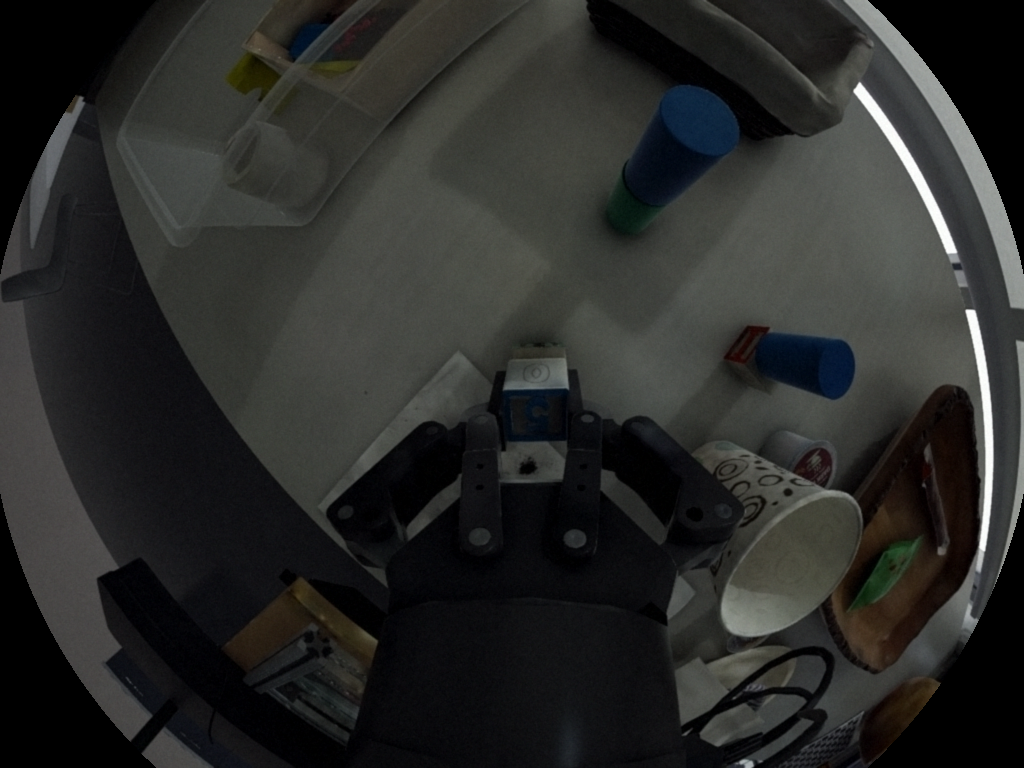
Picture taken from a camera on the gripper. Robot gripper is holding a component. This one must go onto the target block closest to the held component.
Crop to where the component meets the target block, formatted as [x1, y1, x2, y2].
[490, 330, 610, 450]
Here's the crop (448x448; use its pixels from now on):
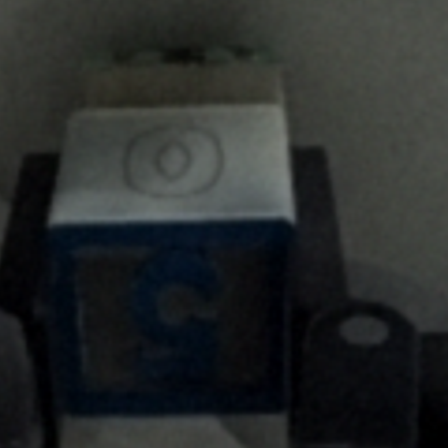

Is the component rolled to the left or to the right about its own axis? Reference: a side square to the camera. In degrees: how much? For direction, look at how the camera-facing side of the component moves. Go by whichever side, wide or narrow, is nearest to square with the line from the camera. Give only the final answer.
4° left

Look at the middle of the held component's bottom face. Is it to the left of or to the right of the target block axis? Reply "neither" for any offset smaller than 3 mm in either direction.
neither

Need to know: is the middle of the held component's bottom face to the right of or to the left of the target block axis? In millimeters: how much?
0.5 mm left

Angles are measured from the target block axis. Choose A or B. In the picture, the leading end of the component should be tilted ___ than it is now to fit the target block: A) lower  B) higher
A

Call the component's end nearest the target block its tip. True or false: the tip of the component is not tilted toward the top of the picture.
False

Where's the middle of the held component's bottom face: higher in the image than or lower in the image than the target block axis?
Lower

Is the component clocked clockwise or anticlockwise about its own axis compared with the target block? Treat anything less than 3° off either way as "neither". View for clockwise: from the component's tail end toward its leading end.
neither
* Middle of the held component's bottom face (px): (179, 200)
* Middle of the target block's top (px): (184, 167)
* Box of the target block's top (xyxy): [78, 60, 287, 272]
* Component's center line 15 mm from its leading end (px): (177, 260)
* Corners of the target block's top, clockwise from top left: (78, 68), (281, 60), (287, 265), (89, 272)
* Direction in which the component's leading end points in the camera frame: [0.08, -0.53, 0.85]
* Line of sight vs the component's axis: 32°
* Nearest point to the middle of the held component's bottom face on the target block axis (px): (183, 176)
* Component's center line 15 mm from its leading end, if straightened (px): (177, 221)
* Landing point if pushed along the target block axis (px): (181, 190)
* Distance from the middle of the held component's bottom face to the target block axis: 3.4 mm
